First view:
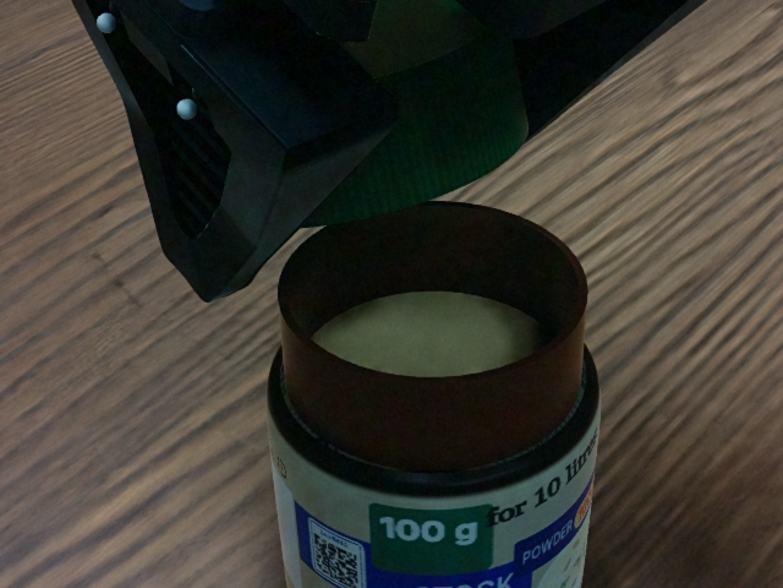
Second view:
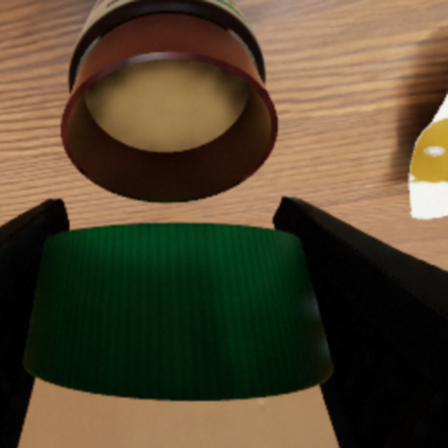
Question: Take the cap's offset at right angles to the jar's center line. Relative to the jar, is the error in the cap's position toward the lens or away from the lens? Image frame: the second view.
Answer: Away from the lens
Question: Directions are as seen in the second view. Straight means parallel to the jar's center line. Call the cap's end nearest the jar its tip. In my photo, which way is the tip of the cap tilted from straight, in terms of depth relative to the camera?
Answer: Toward the camera
